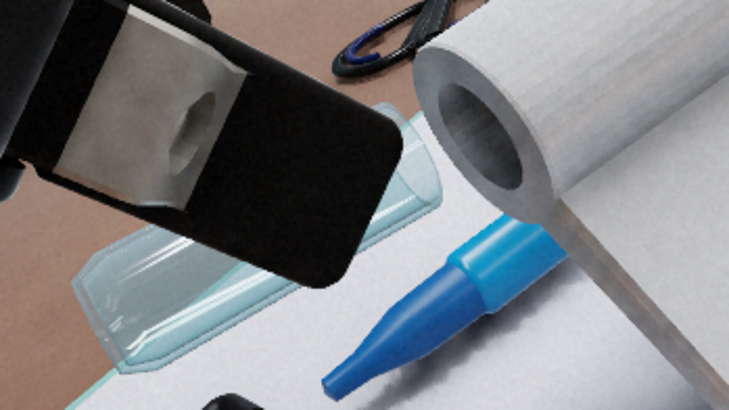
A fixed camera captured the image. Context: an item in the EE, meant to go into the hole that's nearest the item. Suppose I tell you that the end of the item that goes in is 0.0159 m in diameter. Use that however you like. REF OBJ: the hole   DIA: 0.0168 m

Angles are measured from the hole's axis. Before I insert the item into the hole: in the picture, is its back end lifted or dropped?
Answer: Lifted

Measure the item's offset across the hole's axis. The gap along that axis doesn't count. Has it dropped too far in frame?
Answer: No
